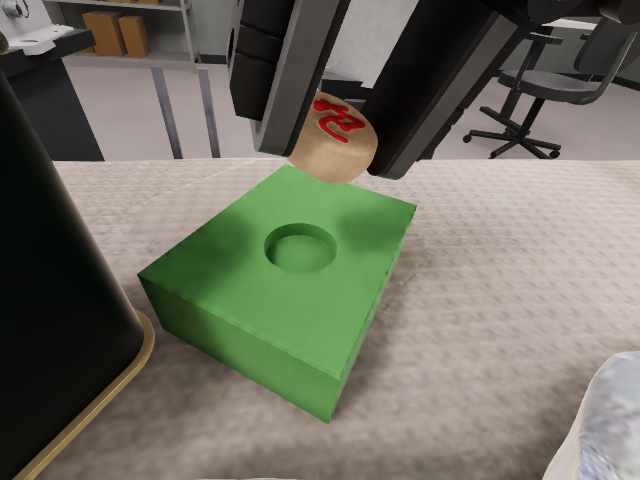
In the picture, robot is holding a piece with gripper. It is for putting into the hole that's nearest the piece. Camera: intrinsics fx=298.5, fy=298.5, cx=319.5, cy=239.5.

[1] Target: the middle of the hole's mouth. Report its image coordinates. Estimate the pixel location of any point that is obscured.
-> (300, 245)
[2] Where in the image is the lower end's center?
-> (319, 152)
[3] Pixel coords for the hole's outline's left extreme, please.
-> (264, 243)
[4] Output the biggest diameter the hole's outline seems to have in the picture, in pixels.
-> 74 px
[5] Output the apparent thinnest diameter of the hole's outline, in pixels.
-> 50 px
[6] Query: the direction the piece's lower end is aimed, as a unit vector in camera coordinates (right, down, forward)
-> [-0.40, 0.57, 0.71]
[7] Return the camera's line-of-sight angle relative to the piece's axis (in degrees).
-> 58.3°
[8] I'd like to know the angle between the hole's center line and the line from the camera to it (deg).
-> 47.6°
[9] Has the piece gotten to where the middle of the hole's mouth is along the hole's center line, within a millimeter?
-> no
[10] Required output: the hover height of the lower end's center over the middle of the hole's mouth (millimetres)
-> 37.3 mm
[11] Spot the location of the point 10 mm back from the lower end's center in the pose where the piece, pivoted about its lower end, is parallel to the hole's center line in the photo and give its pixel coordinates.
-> (322, 112)
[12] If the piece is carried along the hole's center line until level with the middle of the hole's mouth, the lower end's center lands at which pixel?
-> (310, 256)
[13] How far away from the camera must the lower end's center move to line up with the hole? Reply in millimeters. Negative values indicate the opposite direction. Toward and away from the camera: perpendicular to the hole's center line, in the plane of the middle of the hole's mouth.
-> +5.1
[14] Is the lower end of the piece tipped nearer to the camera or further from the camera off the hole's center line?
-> further
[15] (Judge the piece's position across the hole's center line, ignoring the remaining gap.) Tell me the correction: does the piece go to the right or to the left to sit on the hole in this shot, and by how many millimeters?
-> To the left, 3.6 millimeters
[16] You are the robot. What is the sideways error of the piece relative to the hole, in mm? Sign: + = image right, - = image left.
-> +3.6 mm
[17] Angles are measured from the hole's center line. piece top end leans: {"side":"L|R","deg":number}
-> {"side":"R","deg":19.3}
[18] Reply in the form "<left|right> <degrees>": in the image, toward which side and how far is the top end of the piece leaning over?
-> right 19.3
